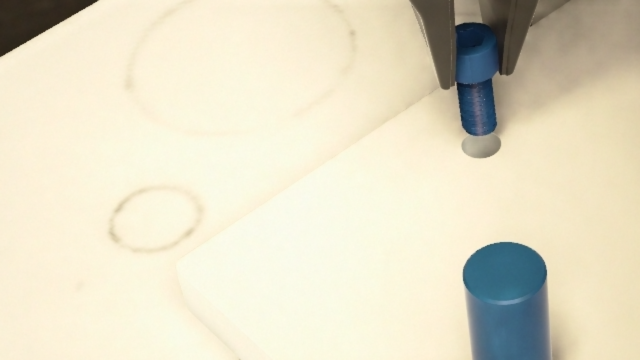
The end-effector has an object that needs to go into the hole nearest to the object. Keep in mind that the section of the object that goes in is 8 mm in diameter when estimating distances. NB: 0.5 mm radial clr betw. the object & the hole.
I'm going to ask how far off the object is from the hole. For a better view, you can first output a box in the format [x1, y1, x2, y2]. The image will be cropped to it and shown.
[370, 10, 580, 220]
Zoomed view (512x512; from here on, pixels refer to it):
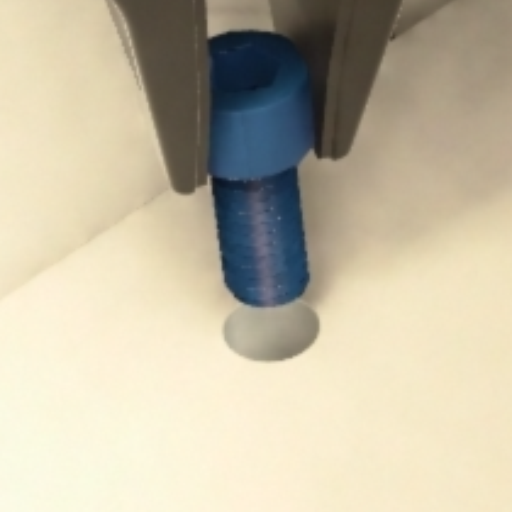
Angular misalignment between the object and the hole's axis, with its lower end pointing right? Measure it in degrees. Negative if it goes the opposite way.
1
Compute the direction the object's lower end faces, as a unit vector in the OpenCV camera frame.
[0.16, 0.75, 0.65]
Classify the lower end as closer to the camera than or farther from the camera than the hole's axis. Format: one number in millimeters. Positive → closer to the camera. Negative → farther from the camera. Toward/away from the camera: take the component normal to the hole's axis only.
0
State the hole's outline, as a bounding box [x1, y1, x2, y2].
[223, 294, 319, 360]
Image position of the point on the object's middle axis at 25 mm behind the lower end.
(240, 71)
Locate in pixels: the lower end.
(266, 281)
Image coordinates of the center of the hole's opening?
(271, 327)
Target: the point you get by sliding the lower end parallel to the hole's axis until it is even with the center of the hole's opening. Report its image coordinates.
(271, 329)
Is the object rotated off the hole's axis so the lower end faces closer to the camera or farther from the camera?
closer
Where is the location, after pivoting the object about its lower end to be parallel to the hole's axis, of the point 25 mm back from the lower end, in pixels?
(248, 81)
